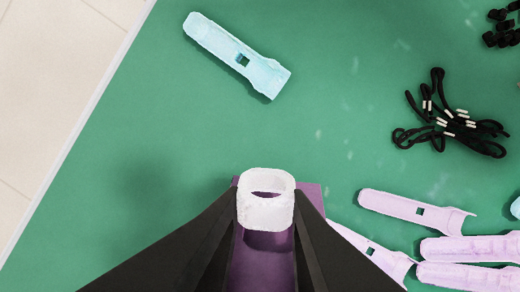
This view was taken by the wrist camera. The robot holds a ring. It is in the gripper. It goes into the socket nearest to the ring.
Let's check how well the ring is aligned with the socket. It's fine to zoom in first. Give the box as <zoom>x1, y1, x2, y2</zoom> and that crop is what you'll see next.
<zoom>190, 160, 320, 290</zoom>
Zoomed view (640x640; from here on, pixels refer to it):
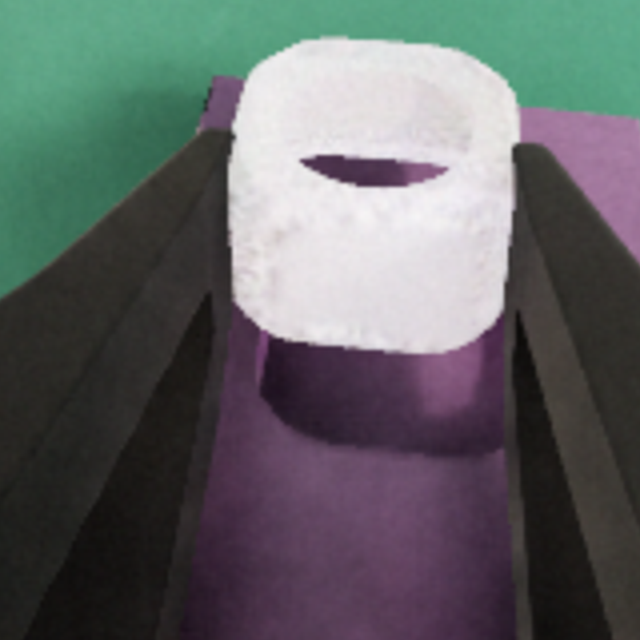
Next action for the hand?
Move the ring 3.9 mm right and 1.5 mm farther from the camera. Then push it straight in.
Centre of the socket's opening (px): [400, 329]
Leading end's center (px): [371, 240]
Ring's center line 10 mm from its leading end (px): [374, 164]
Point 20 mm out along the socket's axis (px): [416, 191]
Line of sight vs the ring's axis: 44°
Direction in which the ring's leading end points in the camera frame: [-0.02, 0.85, 0.52]
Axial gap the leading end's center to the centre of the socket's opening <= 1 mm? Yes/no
No
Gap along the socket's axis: 14.2 mm
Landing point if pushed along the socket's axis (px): [362, 336]
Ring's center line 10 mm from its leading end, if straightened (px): [377, 165]
